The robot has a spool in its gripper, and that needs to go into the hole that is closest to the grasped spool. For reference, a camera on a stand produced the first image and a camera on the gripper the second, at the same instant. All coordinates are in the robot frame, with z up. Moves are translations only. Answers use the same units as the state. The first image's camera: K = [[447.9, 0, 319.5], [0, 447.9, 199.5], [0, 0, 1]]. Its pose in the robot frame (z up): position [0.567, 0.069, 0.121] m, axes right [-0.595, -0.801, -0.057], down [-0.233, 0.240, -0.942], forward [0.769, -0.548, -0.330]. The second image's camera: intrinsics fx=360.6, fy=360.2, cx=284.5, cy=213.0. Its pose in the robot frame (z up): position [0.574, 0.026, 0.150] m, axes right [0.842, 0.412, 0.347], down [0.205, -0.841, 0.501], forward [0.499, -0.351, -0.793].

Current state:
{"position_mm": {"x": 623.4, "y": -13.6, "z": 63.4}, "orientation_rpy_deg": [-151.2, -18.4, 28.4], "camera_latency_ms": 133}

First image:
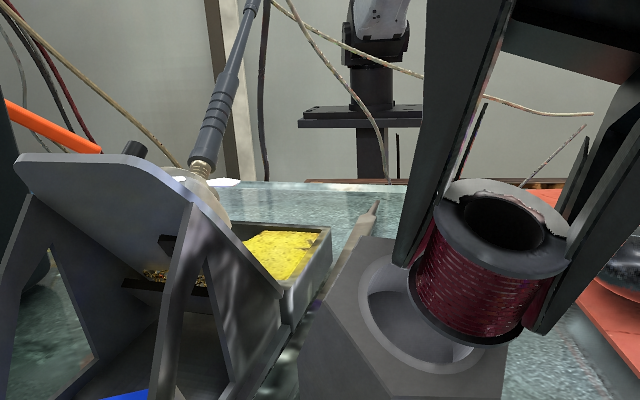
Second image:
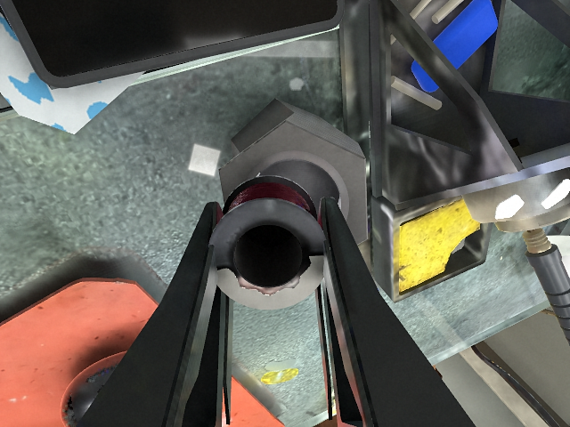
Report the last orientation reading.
[-151.2, -18.4, 28.4]
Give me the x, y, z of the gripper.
{"x": 623.4, "y": -13.6, "z": 63.4}
